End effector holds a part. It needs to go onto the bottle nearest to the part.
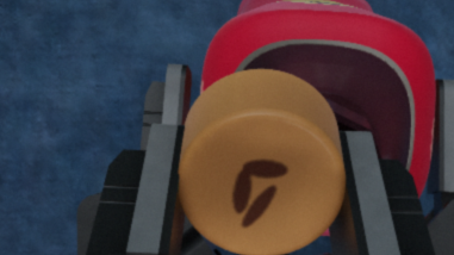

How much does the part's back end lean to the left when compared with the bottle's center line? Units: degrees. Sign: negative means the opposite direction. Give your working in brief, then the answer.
Leading end at (260, 139)
10 mm back along its center line: (261, 165)
If it were straight, that would be at (259, 151)
The difference has a component of 1.8 px to the right
At about 5.44 px/mm, that's 1.8 / 5.44 = 0.3 mm
Its back end leans asin(0.3 / 10) = 2° that way, so its leading end points to the left
Answer: -2
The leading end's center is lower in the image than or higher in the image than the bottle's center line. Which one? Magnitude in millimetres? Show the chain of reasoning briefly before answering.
Leading end at (260, 139), bottle at (326, 170)
Gap along the axis ≈ 10.6 mm
Pushed straight on, it lands at (262, 128)
Its miss has a component of 40.8 px toward the top of the picture
Scale that way ≈ 4.77 px/mm
Offset = 40.8 / 4.77 = 8.6 mm
Answer: Higher, 8.6 mm
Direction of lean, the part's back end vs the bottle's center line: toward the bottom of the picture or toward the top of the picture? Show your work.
Leading end at (260, 139)
10 mm back along its center line: (261, 165)
If it were straight, that would be at (259, 151)
The difference has a component of 14.7 px toward the bottom of the picture
At about 5.38 px/mm, that's 14.7 / 5.38 = 2.7 mm
Its back end leans asin(2.7 / 10) = 16° that way, so its leading end points toward the top of the picture
Answer: Down
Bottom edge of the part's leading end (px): (260, 207)
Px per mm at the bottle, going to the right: 4.8
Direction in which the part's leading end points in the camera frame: [0.01, -0.32, 0.95]
